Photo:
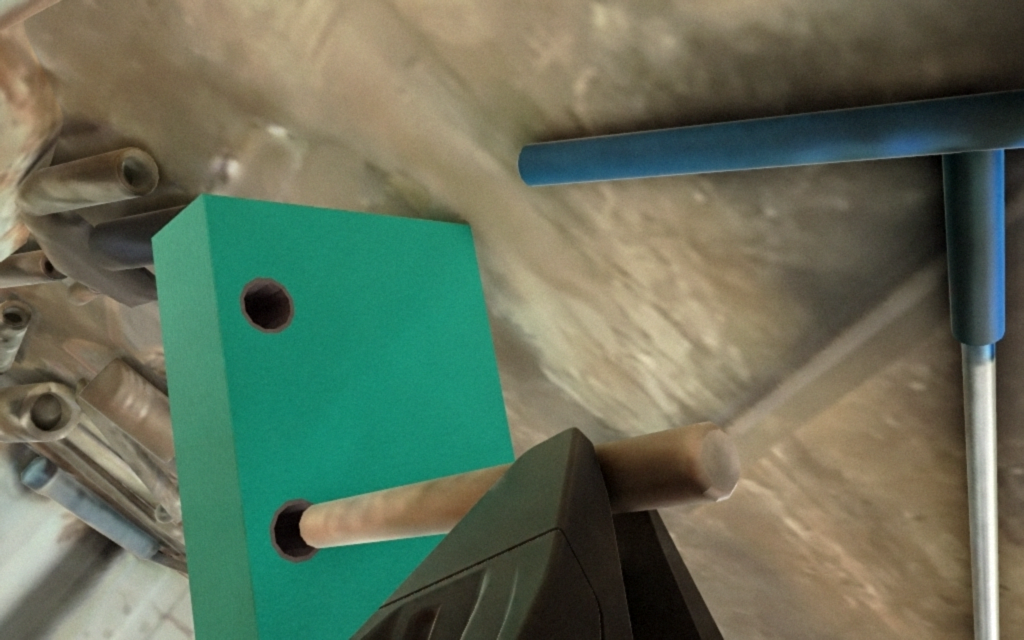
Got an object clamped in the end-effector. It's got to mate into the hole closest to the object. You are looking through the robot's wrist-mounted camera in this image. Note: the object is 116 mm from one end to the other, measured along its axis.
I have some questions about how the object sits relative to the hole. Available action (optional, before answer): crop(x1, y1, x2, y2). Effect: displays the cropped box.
crop(150, 330, 460, 640)
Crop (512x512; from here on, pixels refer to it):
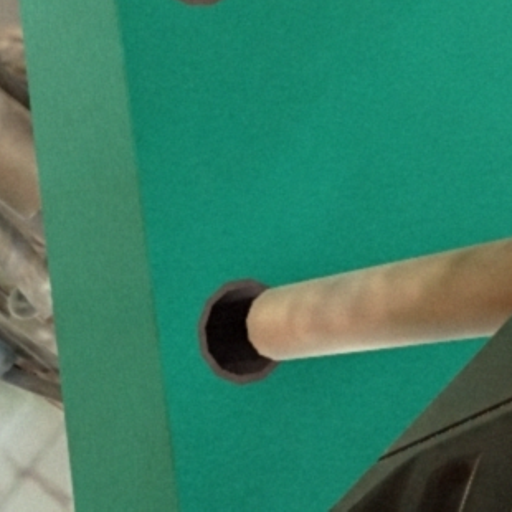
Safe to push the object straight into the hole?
Not yet. Tilt the object's tail end 5.8° further from the camera, pivoting on its leading end. Shift the object 8 mm further from the camera. Then slide it straight in.
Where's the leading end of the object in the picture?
(276, 323)
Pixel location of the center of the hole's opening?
(245, 330)
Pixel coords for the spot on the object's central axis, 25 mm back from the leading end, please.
(362, 309)
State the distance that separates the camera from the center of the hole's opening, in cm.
22.0 cm
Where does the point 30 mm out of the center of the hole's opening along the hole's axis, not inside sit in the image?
(353, 311)
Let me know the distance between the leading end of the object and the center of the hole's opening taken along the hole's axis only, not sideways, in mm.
23
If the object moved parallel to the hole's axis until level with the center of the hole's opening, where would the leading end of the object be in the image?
(198, 337)
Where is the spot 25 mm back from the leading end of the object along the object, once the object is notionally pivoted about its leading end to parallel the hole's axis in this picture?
(379, 305)
